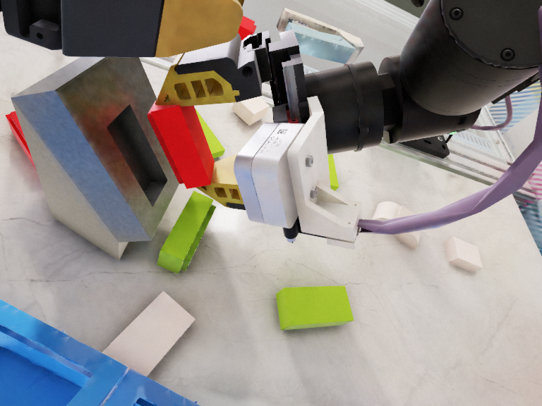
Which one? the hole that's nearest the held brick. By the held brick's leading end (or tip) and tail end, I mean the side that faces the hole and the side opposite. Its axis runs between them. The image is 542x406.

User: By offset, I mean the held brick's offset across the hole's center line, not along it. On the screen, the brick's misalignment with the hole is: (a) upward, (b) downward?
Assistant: (a) upward
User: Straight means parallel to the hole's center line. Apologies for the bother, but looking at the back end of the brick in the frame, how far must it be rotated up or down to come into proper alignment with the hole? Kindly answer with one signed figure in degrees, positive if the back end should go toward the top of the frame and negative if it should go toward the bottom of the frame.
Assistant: -4°
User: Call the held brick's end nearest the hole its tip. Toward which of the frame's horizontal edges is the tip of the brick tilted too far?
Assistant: Toward the bottom edge
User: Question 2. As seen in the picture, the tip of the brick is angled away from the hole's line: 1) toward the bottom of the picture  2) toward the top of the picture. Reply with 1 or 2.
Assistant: 1
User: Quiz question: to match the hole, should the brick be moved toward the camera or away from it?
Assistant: Toward it
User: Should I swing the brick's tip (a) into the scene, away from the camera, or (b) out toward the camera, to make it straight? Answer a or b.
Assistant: a
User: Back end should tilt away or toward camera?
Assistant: toward
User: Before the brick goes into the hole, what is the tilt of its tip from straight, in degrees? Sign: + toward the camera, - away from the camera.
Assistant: +7°
